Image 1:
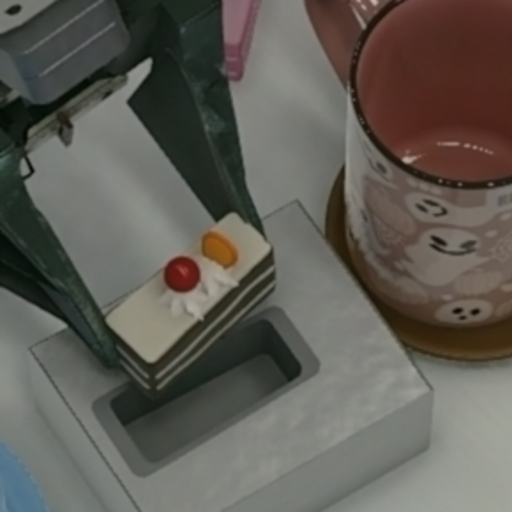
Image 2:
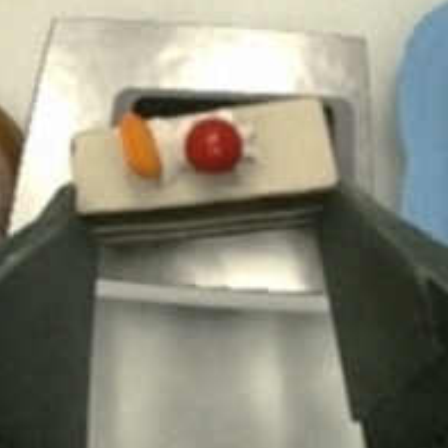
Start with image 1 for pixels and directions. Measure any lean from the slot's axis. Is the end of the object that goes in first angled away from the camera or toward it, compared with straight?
away

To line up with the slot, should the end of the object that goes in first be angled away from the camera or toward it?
toward

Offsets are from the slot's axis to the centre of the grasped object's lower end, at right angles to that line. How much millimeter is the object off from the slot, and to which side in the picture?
4.5 mm to the left

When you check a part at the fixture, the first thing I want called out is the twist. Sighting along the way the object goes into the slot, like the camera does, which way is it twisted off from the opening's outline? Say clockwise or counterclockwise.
counterclockwise

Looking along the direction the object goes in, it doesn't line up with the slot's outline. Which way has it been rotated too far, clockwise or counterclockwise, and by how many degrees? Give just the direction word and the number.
counterclockwise 12

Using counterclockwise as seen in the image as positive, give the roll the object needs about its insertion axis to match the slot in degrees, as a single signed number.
-12

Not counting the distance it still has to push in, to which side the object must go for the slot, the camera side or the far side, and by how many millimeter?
To the camera side, 23.8 mm.
